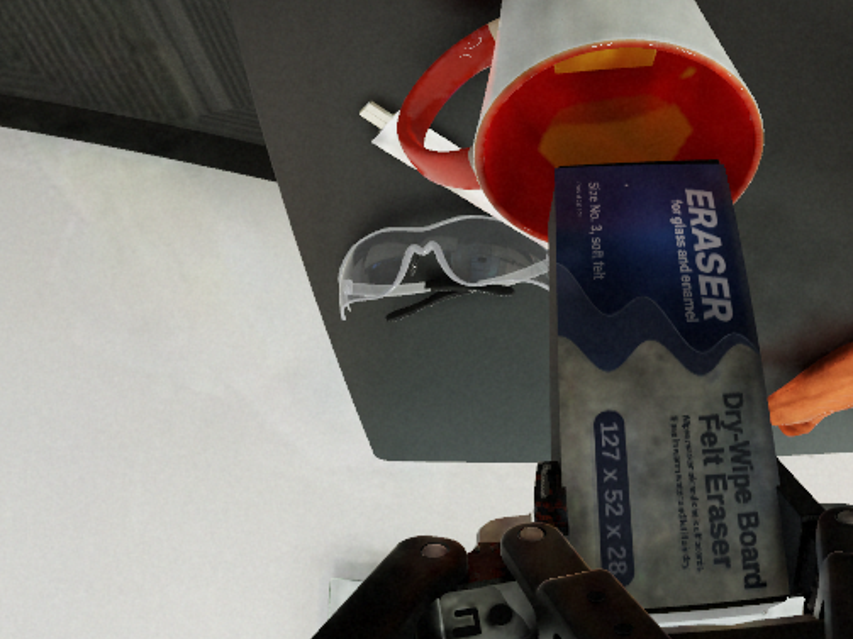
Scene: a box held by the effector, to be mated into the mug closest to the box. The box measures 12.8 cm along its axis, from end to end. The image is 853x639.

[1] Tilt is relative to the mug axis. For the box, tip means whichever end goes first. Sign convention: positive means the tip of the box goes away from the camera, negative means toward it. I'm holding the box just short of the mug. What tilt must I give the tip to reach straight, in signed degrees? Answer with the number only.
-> 2
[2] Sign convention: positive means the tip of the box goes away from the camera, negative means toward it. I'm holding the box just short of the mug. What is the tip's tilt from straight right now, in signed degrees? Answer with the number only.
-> -2
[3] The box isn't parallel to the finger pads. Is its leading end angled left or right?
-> Left
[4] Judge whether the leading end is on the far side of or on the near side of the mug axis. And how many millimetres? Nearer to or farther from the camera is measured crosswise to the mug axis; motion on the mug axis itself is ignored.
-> Far side, 11.8 mm
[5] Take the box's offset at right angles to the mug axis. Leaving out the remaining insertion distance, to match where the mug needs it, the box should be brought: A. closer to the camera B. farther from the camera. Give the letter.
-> A
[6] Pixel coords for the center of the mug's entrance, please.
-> [621, 162]
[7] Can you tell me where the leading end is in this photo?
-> [630, 191]
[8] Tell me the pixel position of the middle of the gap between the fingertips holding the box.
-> [656, 487]
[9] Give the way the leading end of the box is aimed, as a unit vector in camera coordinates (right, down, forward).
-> [-0.05, -0.88, 0.48]
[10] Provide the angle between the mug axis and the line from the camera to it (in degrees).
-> 44 degrees
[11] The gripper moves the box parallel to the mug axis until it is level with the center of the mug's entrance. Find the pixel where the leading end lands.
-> [630, 187]
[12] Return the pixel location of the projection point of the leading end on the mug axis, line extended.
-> [621, 166]
